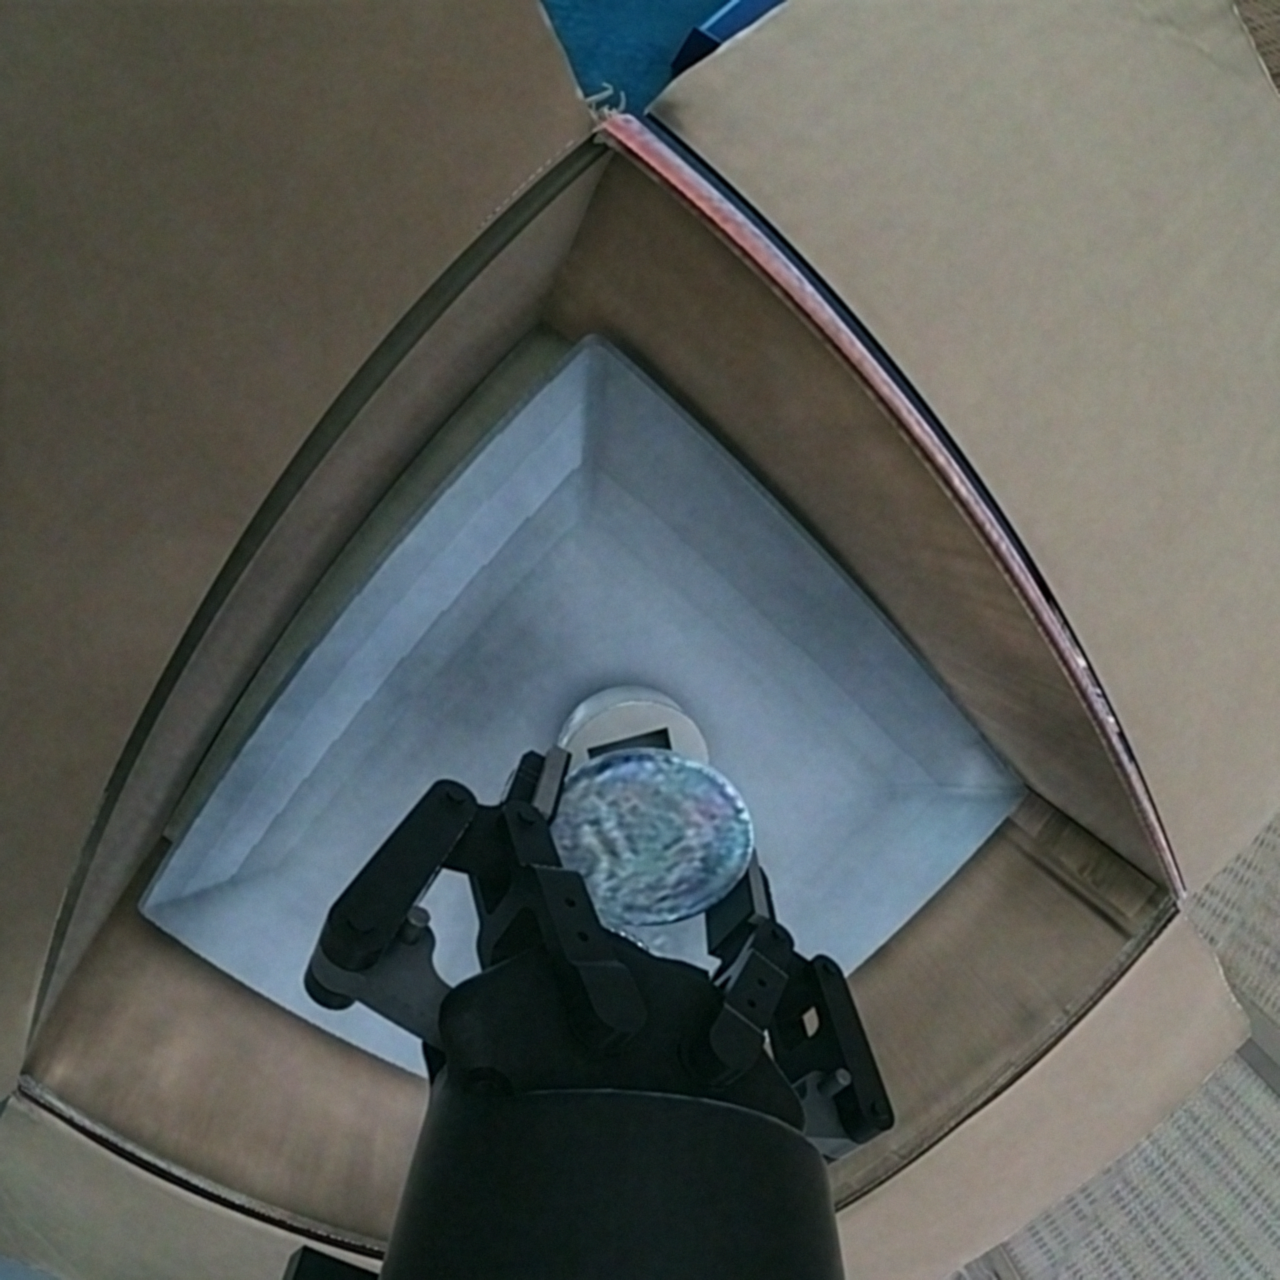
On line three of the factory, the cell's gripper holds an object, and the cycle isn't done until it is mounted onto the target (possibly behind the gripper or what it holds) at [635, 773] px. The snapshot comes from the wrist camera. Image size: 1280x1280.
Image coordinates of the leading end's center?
(645, 840)

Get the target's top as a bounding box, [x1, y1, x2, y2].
[557, 700, 710, 838]

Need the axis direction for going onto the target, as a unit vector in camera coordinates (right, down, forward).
[-0.20, -0.28, 0.94]

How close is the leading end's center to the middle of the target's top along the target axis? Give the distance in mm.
57.0 mm

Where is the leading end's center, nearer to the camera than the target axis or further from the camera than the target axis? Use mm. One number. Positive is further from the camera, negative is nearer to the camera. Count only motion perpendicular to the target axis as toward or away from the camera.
-10.2

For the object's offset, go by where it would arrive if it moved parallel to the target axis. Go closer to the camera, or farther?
Farther.

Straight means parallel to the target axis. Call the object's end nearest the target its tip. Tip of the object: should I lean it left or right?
Left.

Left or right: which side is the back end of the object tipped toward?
Left
